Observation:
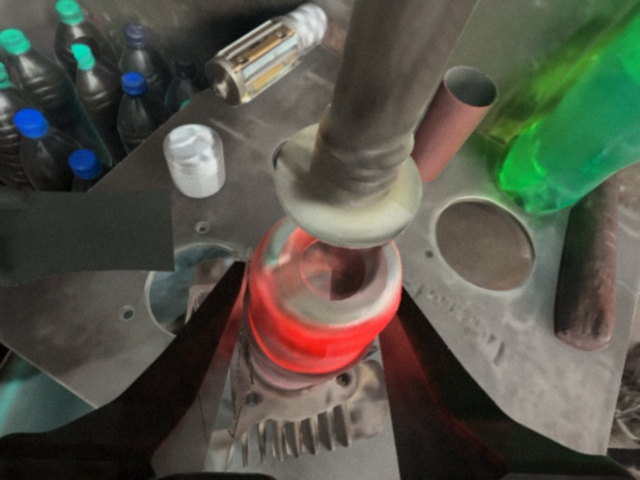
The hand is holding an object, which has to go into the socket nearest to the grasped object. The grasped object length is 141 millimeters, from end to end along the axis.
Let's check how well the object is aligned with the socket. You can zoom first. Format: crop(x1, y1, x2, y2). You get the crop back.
crop(210, 180, 490, 460)
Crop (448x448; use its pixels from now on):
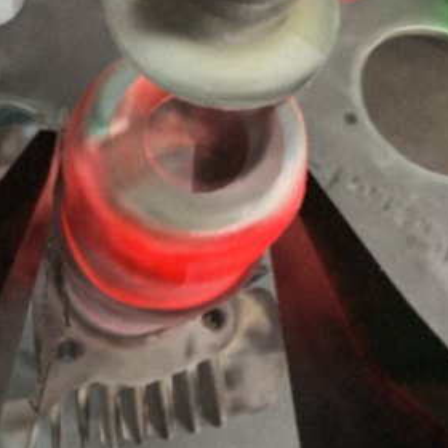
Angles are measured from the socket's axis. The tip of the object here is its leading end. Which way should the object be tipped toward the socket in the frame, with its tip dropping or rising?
dropping
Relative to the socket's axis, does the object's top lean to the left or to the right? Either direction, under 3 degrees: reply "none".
none
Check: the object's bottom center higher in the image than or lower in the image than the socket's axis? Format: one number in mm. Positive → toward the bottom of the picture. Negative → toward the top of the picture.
-0.1
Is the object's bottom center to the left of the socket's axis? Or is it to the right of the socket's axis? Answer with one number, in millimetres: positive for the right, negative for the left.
0.2
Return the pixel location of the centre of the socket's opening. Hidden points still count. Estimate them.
(132, 265)
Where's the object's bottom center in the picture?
(133, 263)
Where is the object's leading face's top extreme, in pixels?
(135, 198)
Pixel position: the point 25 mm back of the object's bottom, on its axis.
(139, 253)
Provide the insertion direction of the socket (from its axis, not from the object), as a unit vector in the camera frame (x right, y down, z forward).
[-0.16, 0.44, 0.88]
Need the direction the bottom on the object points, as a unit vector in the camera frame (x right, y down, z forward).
[-0.13, 0.38, 0.92]
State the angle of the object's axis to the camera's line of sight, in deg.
8
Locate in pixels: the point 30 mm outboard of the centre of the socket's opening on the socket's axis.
(141, 246)
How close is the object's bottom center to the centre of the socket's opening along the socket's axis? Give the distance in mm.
Can't tell exactly when looking along the axis: probably 0 to 13 mm. A side view would settle it.
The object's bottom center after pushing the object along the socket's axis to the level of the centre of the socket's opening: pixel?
(132, 265)
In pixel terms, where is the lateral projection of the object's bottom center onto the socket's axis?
(132, 264)
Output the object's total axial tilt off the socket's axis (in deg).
4
